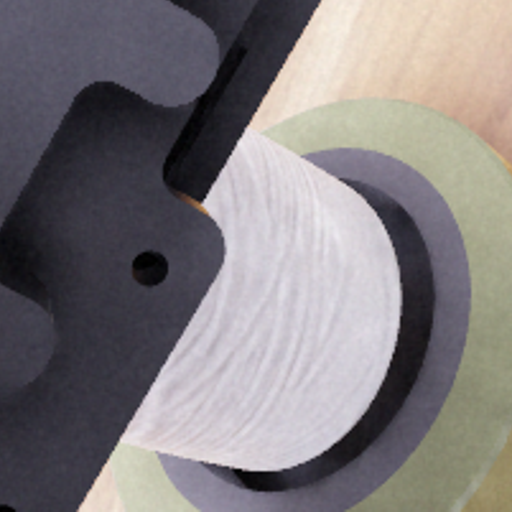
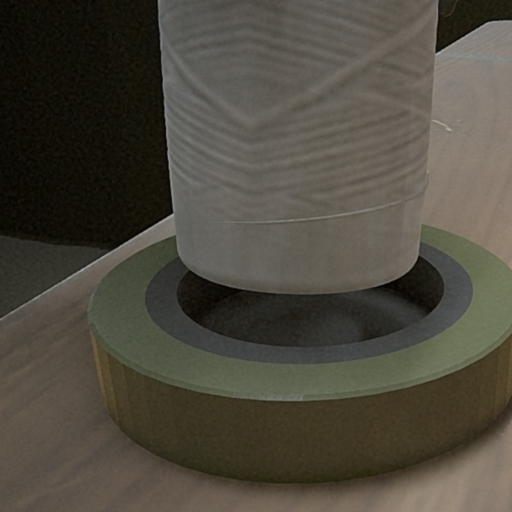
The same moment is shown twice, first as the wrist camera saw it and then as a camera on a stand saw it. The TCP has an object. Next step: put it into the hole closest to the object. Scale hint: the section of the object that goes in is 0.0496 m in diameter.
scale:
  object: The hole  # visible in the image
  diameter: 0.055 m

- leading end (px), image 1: [285, 319]
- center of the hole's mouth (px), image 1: [289, 324]
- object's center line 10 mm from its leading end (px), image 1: [244, 303]
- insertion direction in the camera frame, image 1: [0.71, 0.51, 0.48]
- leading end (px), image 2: [301, 263]
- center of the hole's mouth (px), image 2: [313, 282]
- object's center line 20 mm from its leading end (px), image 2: [301, 166]
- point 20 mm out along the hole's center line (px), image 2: [309, 190]
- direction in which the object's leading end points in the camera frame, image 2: [-0.06, 0.94, 0.34]
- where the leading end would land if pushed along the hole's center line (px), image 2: [301, 280]
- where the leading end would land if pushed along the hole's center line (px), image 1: [300, 329]
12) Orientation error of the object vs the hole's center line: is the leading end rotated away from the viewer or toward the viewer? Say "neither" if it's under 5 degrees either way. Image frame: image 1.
neither
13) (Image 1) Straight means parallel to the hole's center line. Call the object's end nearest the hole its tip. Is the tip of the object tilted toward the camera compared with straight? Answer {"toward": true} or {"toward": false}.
{"toward": false}
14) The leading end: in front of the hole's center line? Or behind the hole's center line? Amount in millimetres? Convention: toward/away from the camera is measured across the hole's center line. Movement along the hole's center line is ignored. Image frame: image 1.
2.7 mm in front
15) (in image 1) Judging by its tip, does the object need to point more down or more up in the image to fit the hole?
down
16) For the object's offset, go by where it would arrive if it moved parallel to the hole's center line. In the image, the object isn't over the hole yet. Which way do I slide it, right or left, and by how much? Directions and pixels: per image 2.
Right, 2.4 mm
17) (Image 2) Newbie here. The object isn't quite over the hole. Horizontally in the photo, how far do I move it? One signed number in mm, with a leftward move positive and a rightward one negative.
-2.4 mm
